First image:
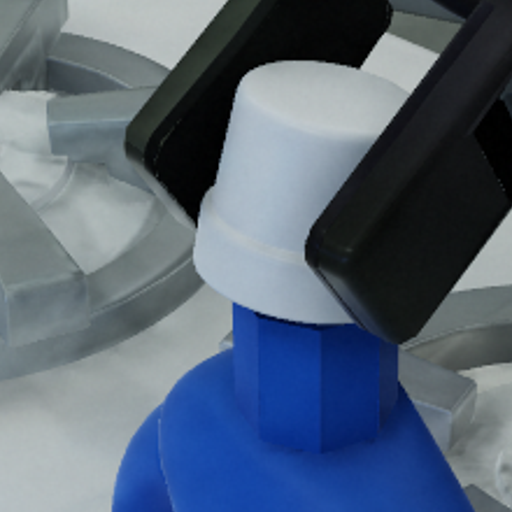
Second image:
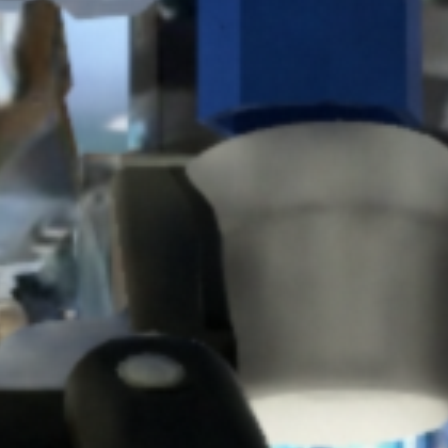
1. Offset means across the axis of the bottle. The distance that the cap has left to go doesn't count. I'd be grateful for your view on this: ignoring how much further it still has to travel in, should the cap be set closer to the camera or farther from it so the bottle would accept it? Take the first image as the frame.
farther
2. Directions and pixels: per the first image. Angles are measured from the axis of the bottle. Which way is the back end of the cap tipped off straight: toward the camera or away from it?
The back end is tipped away from the camera.
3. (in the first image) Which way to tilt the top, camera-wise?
Toward the camera.
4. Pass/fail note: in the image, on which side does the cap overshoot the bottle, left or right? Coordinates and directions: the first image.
Left
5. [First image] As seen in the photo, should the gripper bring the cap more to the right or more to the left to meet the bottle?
It should bring it more to the right.
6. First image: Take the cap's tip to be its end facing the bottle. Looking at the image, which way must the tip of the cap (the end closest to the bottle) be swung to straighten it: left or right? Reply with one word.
right
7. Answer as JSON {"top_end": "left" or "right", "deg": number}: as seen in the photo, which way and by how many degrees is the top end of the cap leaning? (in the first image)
{"top_end": "right", "deg": 10}
